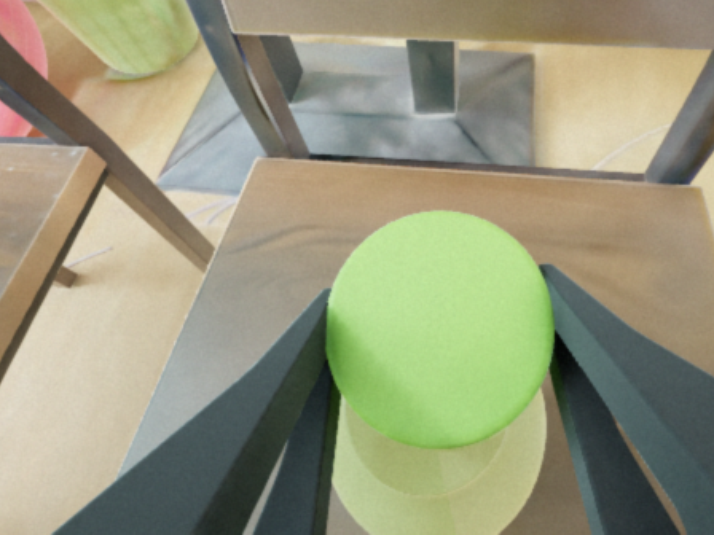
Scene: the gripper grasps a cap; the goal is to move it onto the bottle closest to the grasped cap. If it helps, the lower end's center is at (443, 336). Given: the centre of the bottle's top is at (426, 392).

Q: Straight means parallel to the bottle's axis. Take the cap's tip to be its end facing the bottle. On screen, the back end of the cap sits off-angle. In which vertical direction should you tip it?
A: Up
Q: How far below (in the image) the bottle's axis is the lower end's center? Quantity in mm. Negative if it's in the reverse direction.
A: -11.4
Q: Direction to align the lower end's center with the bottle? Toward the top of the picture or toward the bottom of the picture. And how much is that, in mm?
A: 11.4 mm down
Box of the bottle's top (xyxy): [342, 307, 511, 497]
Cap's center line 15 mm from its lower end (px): (439, 321)
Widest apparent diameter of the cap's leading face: 208 px
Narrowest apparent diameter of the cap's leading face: 195 px
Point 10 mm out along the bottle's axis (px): (423, 385)
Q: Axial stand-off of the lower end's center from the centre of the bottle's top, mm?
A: Unclear when looking along the axis: probably 0 to 13 mm. A side view would help.
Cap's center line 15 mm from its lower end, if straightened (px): (440, 319)
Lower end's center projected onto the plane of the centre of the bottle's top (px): (443, 343)
